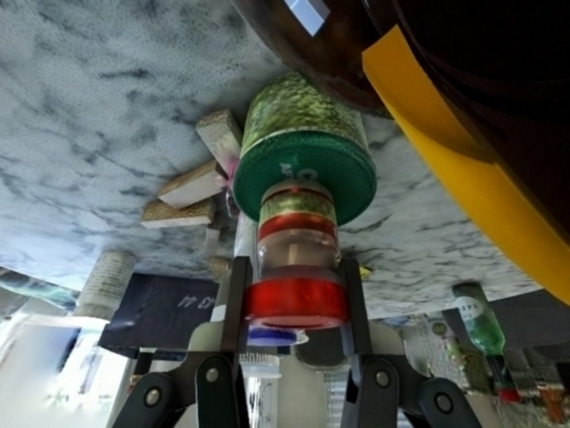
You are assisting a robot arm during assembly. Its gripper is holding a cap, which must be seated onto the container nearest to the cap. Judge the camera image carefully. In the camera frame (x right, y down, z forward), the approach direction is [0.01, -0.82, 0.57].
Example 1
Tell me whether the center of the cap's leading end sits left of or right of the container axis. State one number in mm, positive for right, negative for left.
-1.9
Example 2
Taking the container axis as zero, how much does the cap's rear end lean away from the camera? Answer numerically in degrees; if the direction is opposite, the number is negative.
3.6
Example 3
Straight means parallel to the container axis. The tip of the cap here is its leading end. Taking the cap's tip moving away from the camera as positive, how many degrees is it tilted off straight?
-3.6°
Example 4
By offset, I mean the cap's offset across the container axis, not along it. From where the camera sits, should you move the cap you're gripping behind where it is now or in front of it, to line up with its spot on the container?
Behind
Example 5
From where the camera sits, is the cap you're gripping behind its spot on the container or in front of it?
In front
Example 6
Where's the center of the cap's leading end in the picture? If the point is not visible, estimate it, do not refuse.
(295, 291)
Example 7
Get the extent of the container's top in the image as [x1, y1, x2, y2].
[259, 264, 338, 292]
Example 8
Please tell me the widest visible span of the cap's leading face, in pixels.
98 px
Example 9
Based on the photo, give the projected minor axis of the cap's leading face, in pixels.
25 px
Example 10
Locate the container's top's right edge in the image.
(338, 280)
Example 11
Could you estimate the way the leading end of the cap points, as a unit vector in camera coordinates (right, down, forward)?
[0.01, -0.85, 0.52]
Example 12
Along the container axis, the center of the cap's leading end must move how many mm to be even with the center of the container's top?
9.0 mm
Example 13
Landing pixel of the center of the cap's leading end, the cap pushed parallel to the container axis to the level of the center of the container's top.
(294, 272)
